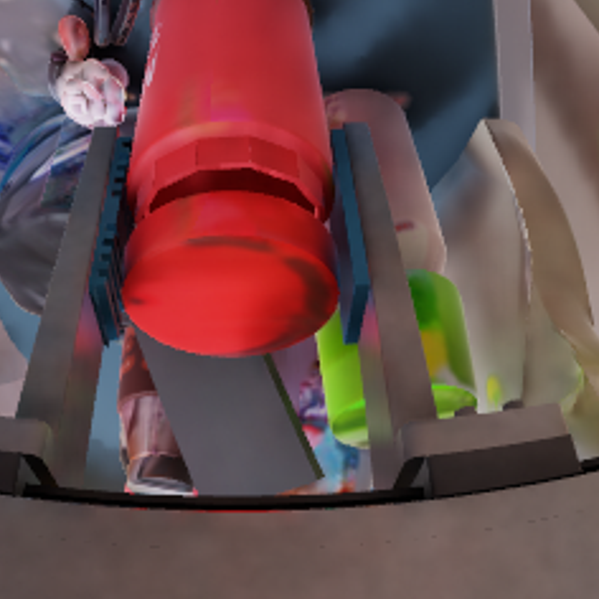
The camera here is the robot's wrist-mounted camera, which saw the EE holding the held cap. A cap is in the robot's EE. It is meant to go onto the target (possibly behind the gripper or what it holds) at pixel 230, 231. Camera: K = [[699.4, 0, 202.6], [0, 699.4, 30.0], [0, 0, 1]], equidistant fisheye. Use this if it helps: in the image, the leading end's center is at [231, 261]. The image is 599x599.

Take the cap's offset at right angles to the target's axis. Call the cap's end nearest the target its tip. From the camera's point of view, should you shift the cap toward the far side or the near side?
The near side

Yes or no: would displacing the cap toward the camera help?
Yes

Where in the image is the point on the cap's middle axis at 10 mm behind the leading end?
[230, 297]

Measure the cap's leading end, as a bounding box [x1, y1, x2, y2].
[125, 188, 337, 318]

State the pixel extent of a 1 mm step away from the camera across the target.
3.0

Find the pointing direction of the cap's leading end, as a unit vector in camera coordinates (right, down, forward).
[0.04, -0.54, 0.84]

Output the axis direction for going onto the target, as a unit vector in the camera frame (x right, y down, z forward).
[0.04, -0.53, 0.85]

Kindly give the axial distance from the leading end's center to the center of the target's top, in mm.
0.8 mm

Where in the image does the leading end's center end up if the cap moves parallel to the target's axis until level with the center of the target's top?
[231, 258]

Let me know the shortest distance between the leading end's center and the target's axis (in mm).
9.4 mm
